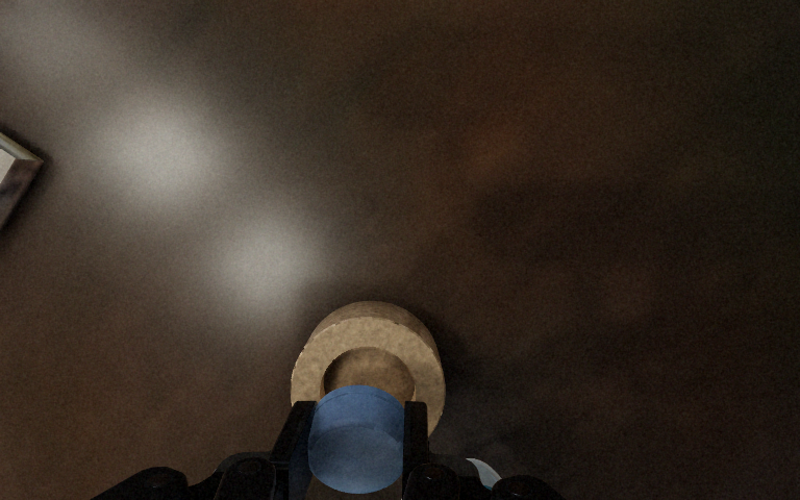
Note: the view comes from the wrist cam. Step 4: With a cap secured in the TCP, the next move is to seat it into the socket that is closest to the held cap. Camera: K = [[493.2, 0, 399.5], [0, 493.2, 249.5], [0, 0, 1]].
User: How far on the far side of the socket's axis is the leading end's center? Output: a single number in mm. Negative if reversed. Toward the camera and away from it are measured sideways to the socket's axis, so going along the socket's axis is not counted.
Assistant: -1.9

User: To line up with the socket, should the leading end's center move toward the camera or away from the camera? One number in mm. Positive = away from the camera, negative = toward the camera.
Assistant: 1.9

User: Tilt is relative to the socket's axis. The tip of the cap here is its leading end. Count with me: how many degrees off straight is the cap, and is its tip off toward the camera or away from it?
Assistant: 17.1 degrees, toward the camera.

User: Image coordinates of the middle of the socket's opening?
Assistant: (367, 393)

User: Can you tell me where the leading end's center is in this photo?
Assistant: (360, 421)

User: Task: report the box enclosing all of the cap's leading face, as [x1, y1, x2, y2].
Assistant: [313, 383, 407, 456]

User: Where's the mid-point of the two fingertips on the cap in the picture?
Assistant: (360, 429)

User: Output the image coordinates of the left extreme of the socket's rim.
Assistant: (320, 386)

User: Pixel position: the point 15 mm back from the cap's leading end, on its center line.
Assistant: (356, 458)

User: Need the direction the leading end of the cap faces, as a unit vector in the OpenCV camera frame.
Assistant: [0.02, -0.42, 0.91]

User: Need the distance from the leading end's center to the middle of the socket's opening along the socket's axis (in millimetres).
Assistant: 26.4 mm

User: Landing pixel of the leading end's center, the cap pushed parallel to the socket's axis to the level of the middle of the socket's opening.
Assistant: (365, 387)

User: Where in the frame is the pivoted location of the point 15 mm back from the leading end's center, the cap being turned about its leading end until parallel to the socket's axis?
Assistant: (356, 445)
